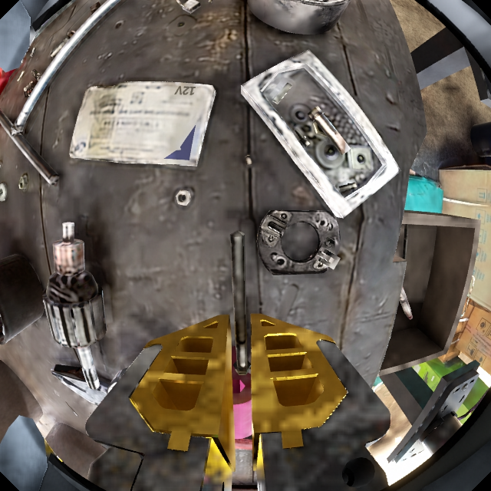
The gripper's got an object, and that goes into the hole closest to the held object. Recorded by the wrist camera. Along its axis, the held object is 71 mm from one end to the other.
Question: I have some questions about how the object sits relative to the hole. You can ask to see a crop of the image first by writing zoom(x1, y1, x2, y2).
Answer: zoom(180, 310, 290, 420)
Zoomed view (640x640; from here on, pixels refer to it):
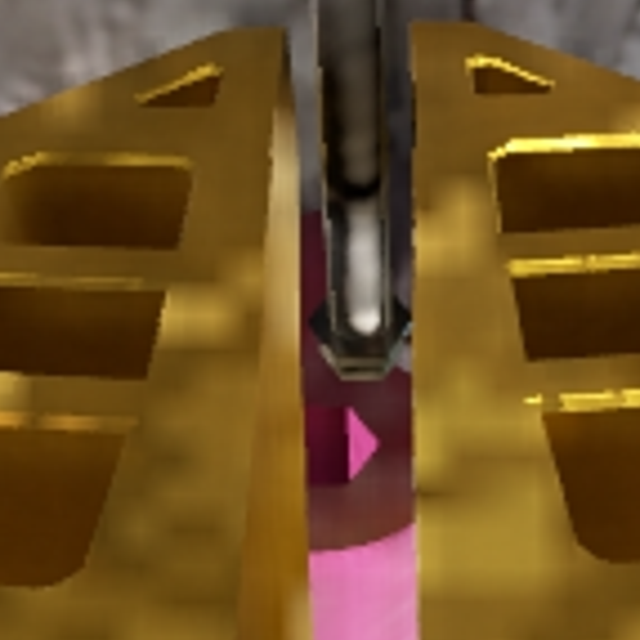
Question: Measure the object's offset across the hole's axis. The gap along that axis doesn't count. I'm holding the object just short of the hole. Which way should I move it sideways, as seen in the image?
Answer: Left.
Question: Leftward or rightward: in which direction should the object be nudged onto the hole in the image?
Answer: Leftward
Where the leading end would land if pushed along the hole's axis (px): (364, 431)
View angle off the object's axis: 37.2°
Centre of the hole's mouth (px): (314, 444)
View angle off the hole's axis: 42.9°
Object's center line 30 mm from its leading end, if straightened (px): (353, 57)
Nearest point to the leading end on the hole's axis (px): (309, 364)
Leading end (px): (362, 351)
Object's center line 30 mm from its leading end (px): (350, 97)
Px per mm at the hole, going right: 11.4
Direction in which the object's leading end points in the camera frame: [0.02, 0.93, 0.37]
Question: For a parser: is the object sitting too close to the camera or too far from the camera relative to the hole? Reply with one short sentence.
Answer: It is too far from the camera.
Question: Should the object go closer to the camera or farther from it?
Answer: Closer
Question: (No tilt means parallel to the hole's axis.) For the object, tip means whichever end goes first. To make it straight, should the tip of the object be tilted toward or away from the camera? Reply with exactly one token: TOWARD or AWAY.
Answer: TOWARD
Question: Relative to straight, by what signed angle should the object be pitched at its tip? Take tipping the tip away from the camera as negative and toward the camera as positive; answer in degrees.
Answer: +9.6°
